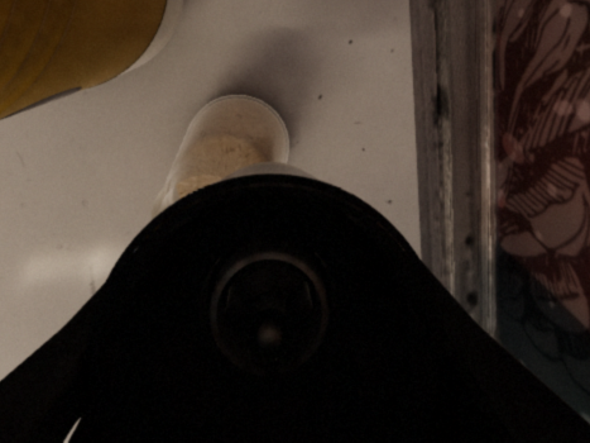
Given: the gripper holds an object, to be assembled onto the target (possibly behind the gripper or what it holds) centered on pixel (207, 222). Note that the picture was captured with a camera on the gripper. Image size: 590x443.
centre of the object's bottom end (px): [269, 231]
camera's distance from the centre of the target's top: 12.8 cm
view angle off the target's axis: 33.0°
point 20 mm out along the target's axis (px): [192, 261]
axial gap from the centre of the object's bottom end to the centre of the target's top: 5.2 mm
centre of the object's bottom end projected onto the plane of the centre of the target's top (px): [269, 223]
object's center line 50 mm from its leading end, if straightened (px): [259, 393]
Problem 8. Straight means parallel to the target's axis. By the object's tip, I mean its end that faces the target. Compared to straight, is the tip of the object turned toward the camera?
No
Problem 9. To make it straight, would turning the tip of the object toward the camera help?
Yes
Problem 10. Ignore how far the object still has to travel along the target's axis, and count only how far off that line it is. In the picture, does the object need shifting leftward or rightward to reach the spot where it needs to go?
It needs shifting leftward.
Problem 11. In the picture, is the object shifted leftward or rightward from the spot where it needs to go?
It's shifted rightward.
